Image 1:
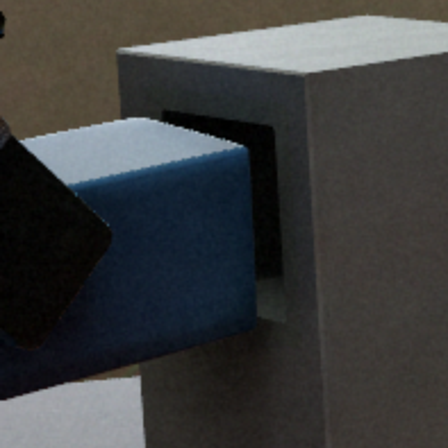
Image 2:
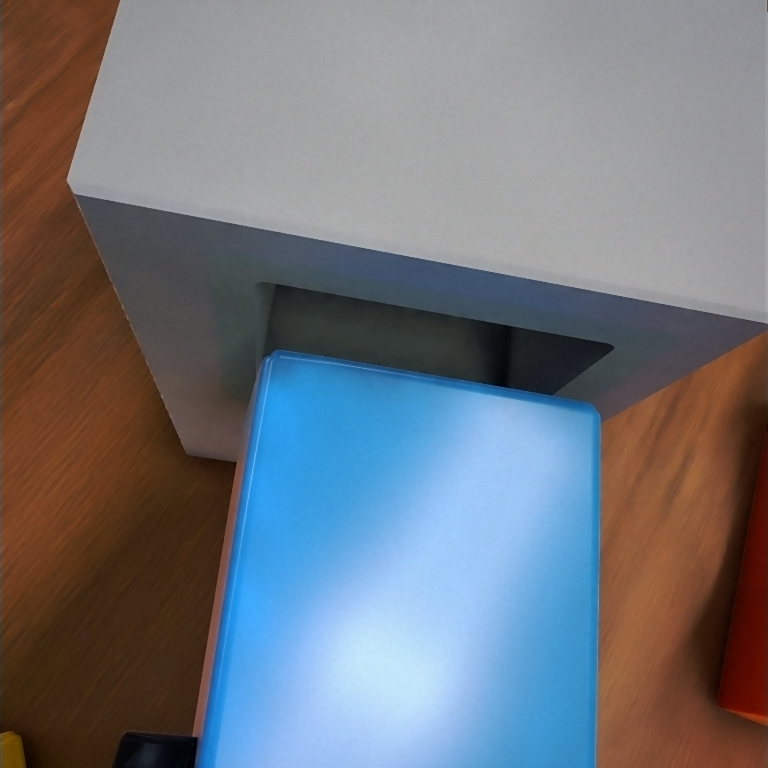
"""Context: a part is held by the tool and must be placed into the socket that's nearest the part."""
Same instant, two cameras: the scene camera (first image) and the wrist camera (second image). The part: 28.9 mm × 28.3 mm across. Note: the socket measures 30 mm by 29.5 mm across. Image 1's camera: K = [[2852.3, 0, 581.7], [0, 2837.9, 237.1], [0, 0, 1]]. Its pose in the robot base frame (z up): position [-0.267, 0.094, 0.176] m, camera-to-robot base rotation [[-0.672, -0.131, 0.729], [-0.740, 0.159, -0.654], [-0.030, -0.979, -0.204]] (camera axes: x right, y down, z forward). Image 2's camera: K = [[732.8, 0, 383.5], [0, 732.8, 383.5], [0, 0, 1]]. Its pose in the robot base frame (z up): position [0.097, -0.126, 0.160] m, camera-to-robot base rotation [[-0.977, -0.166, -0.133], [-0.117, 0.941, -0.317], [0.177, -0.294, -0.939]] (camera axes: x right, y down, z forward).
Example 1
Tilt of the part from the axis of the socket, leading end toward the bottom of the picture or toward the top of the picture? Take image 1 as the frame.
up
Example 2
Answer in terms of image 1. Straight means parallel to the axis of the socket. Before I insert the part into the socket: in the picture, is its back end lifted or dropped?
Dropped
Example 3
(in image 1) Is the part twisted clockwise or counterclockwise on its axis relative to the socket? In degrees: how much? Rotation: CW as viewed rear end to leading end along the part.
4.6° clockwise
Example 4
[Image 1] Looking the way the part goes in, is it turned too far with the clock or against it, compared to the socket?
With it
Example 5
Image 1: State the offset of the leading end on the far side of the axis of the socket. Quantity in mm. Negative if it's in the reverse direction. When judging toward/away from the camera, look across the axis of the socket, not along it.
0
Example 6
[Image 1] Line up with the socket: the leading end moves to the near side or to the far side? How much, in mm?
0 mm
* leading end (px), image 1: (200, 221)
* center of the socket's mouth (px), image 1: (222, 214)
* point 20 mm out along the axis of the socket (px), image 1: (111, 235)
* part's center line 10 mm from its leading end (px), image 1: (146, 234)
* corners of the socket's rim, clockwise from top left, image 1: (161, 109), (274, 125), (286, 323), (174, 297)
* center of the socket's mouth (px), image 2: (406, 372)
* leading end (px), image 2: (397, 411)
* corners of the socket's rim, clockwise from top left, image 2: (255, 280), (619, 345), (502, 432), (255, 392)
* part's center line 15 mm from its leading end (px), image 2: (381, 570)
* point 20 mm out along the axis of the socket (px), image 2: (382, 582)
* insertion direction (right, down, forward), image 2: [0.12, -0.94, 0.32]
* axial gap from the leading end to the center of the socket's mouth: 4 mm
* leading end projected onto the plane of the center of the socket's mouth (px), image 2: (402, 374)
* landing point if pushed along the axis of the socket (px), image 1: (221, 217)
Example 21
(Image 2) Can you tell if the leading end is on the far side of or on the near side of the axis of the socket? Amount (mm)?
0 mm
